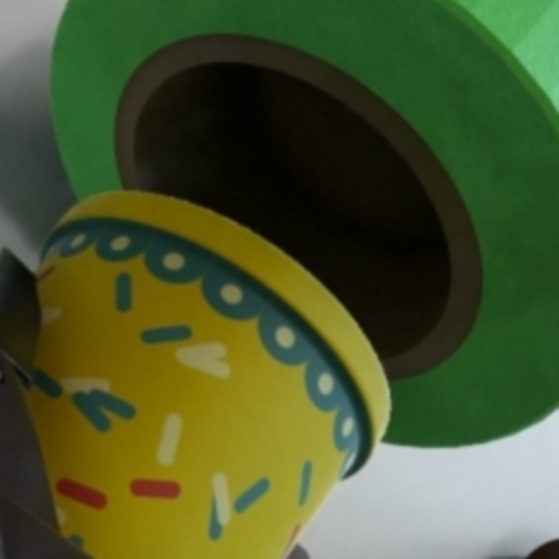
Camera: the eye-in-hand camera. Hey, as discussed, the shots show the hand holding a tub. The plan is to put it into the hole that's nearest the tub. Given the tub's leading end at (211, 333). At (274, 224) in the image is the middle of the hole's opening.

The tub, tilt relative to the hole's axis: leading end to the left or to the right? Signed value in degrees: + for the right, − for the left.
-6
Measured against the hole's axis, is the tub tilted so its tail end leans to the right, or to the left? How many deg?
right, 6°
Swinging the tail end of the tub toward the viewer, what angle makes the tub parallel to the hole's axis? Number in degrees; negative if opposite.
+1
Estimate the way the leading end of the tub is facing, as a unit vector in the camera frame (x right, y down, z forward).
[0.57, -0.68, 0.46]
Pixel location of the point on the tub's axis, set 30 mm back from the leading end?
(72, 526)
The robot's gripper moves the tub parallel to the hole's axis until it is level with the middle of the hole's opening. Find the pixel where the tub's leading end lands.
(289, 248)
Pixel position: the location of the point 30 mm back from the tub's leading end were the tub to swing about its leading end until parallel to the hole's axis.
(52, 506)
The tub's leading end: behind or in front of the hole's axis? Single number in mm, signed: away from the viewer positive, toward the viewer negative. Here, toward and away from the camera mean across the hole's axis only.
+1.7
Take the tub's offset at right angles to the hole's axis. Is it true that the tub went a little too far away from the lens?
Yes
